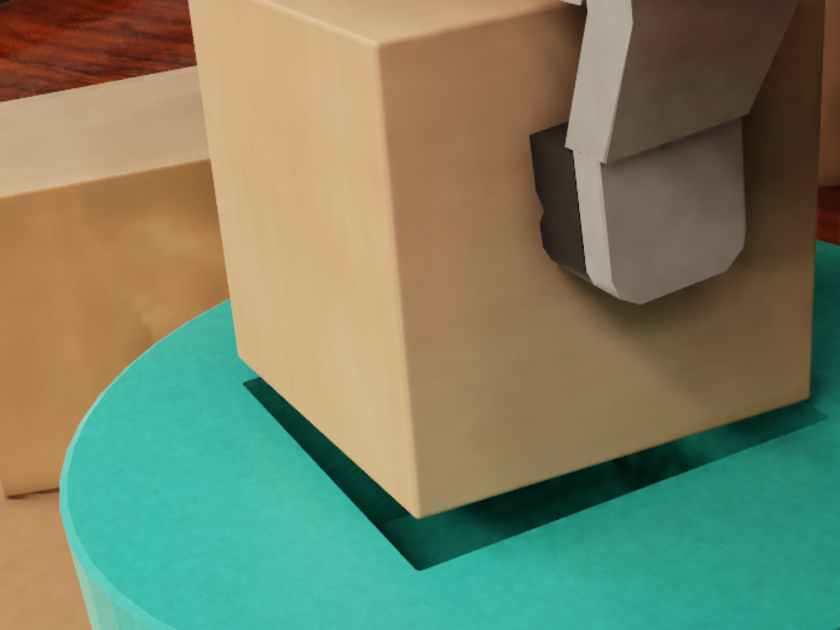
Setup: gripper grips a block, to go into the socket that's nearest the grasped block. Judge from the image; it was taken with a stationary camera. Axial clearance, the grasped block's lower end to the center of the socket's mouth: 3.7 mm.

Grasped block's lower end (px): [502, 377]
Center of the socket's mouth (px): [510, 398]
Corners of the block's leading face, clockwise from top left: [237, 358], [565, 270], [812, 400], [416, 522]
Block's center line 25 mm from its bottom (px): [494, 211]
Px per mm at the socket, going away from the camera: 3.4
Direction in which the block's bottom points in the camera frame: [0.12, 0.88, 0.45]
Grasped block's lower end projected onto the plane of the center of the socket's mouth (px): [504, 400]
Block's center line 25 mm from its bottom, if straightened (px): [485, 215]

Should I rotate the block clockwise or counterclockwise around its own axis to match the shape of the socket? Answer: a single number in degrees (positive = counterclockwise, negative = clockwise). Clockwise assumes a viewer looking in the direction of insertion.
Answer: -1

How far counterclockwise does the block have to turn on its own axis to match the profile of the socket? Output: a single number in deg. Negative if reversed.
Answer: -1

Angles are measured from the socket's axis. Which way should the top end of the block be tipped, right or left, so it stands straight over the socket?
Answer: It should be tipped left.

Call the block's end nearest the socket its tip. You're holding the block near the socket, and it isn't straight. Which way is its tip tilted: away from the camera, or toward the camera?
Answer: toward

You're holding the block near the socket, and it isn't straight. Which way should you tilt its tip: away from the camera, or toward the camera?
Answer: away

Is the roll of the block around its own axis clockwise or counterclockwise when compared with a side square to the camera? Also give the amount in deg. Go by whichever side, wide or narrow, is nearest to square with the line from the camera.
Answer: 29° counterclockwise
